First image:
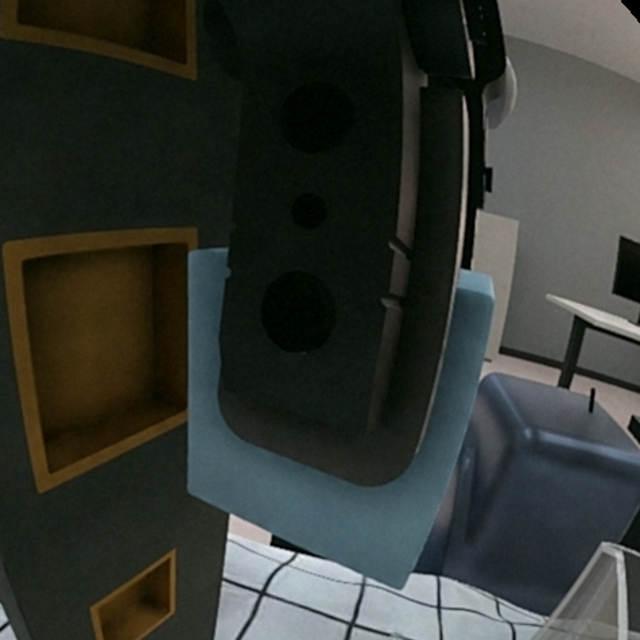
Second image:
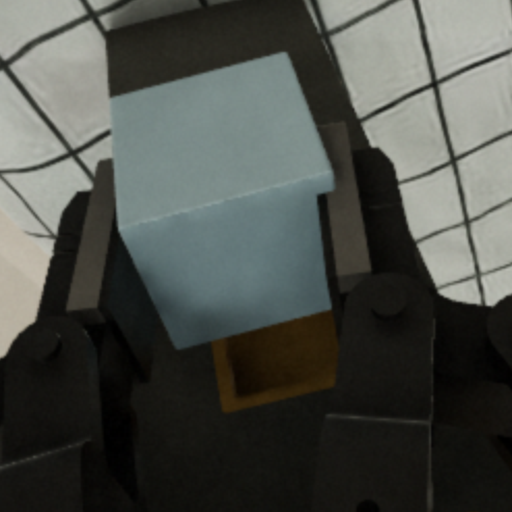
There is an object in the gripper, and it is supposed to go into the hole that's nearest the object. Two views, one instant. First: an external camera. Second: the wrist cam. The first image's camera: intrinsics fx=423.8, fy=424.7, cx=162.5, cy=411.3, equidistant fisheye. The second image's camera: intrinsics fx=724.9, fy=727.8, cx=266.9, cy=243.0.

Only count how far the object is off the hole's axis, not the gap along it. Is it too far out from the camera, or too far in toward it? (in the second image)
Too far in toward the camera, 2.6 mm.
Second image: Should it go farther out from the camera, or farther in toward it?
Farther out from the camera, 2.6 mm.
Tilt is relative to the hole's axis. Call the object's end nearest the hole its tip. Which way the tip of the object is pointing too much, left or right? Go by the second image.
It points too much to the right.
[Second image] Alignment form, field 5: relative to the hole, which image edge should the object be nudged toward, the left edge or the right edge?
Right edge
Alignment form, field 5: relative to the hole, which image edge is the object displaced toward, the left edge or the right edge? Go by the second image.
Left edge
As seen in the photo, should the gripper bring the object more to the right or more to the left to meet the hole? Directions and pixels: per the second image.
It should bring it more to the right.
